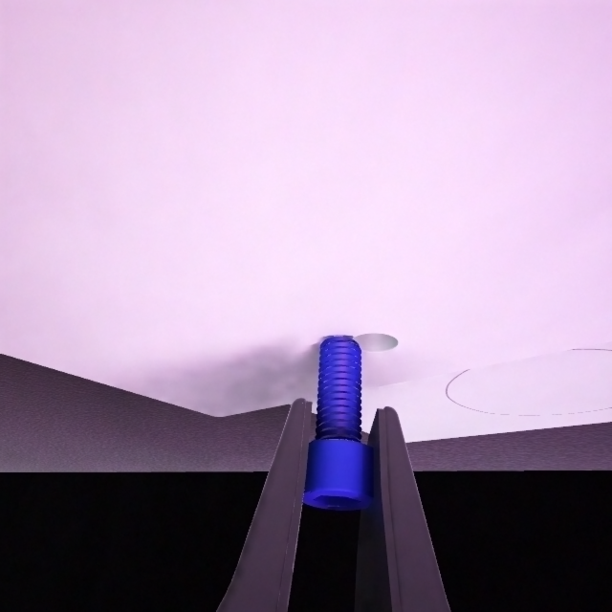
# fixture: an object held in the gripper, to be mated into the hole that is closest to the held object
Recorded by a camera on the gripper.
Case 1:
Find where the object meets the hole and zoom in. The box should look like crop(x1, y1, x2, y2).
crop(200, 320, 440, 560)
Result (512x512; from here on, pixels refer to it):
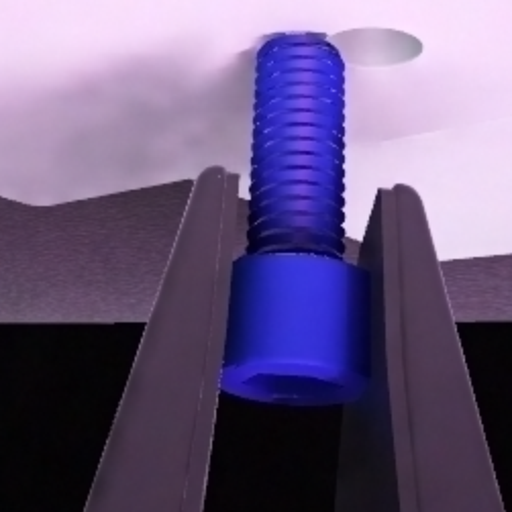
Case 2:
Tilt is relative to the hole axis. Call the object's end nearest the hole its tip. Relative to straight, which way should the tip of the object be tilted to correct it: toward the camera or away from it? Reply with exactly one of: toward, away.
toward
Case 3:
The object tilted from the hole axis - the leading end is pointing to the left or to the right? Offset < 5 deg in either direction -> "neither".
neither
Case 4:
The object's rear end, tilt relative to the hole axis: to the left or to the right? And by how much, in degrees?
Right, 0.5 deg
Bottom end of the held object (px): (300,58)
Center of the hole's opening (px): (372,49)
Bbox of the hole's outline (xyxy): [323, 29, 421, 68]
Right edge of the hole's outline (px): (422,50)
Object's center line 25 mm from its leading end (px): (293,346)
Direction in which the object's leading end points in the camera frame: [0.07, -0.81, 0.59]
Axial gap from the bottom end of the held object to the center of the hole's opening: 1 mm
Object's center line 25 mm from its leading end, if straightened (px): (292,355)
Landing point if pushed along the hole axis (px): (301,45)
